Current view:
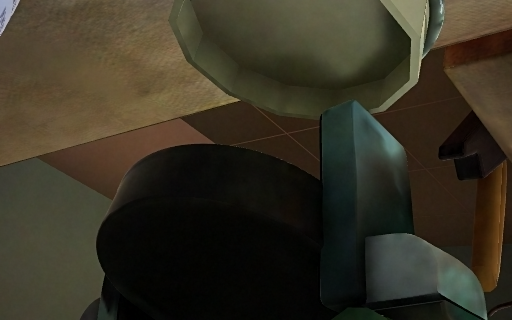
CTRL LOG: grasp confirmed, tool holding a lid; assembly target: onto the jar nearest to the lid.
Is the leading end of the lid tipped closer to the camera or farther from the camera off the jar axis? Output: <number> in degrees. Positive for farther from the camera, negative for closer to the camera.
16
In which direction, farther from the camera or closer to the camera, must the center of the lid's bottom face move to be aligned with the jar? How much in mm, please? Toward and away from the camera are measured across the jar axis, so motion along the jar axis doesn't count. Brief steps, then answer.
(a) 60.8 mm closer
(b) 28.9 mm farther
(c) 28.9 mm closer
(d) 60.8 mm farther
Leading end at x=238, y=234, jar at x=290, y=51
Gap along the axis ≈ 24.7 mm
Pushed straight on, it lands at x=268, y=129
Its miss has a component of 80.3 px farther from the camera
Scale that way ≈ 2.78 px/mm
Offset = 80.3 / 2.78 = 28.9 mm
Answer: c
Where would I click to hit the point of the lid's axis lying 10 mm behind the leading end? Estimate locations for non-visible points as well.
x=225, y=277
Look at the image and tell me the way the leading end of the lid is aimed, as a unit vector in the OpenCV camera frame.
[0.23, -0.71, 0.67]
